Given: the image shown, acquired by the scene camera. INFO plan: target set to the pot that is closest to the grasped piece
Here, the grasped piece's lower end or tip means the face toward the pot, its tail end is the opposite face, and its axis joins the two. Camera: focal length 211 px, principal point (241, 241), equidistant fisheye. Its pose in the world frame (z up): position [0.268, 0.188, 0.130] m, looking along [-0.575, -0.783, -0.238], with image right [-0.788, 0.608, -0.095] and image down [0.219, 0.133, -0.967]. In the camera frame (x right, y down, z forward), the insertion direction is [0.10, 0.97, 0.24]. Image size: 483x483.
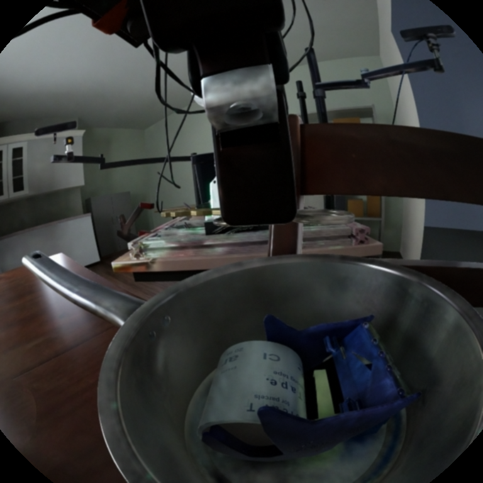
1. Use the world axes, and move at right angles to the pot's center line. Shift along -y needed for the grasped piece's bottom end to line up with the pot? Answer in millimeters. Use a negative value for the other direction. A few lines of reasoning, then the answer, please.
Move right ≈ 9.1 mm, along [-0.61, 0.79, 0.00]
Move farther from the camera ≈ -1.7 mm, along [-0.79, -0.61, 0.00]
y: 9.1 × 0.79 + -1.7 × -0.61 = 8.2 mm
Answer: -8.2
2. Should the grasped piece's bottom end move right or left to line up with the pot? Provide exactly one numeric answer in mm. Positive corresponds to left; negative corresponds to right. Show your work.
Lower end at (284, 221), pot at (310, 316)
Gap along the axis ≈ 36.0 mm
Pushed straight in, it lands at (286, 314)
Its miss has a component of 23.6 px left
Scale that way ≈ 2.58 px/mm
Offset = 23.6 / 2.58 = 9.1 mm
Answer: -9.1
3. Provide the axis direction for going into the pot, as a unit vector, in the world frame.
[0.00, 0.00, -1.00]
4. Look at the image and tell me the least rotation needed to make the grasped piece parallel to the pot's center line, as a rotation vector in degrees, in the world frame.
[2, 2, 0]
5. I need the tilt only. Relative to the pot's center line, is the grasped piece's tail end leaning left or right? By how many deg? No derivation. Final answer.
right, 3 degrees
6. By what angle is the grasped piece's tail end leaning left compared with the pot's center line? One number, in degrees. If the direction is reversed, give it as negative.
-3
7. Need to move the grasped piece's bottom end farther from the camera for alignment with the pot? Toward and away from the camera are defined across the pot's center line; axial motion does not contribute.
no
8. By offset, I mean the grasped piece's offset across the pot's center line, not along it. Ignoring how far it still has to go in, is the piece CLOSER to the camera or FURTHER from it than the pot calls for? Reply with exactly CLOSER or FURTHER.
FURTHER
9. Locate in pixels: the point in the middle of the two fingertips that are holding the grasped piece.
(263, 217)
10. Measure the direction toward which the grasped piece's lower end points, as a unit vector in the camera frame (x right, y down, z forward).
[0.04, 0.97, 0.24]
